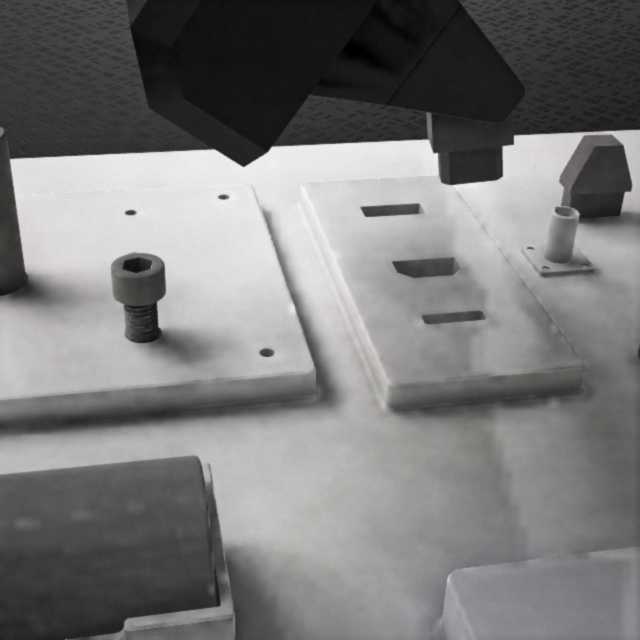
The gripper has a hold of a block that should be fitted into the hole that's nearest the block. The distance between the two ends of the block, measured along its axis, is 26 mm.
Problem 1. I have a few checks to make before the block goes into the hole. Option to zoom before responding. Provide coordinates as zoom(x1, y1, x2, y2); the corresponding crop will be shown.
zoom(320, 60, 540, 280)
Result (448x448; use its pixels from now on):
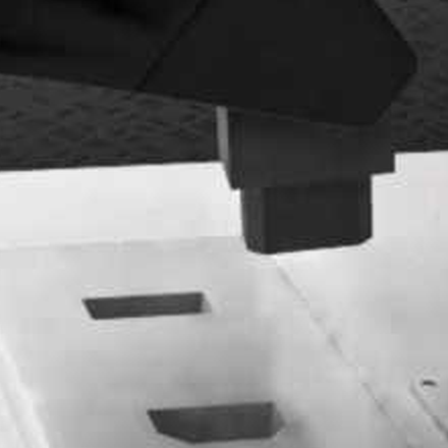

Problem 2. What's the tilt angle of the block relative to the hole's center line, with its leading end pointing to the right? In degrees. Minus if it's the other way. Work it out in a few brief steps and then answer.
Leading end at [307, 238]
10 mm back along its center line: [305, 166]
If it were straight, that would be at [316, 166]
The difference has a component of 10.5 px to the left
At about 7.82 px/mm, that's 10.5 / 7.82 = 1.3 mm
Its tail end leans asin(1.3 / 10) = 7° that way, so its leading end points to the right
So: 7

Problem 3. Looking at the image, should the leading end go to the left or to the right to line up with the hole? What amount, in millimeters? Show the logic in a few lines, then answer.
Leading end at [307, 238], hole at [220, 422]
Gap along the axis ≈ 27.9 mm
Pushed straight in, it lands at [286, 424]
Its miss has a component of 65.9 px to the right
Scale that way ≈ 7.28 px/mm
Offset = 65.9 / 7.28 = 9.1 mm
So: 9.1 mm left
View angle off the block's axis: 66°
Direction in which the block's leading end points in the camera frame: [0.10, 0.85, 0.51]
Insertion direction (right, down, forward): [-0.03, 0.85, 0.52]
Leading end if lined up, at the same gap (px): [238, 235]
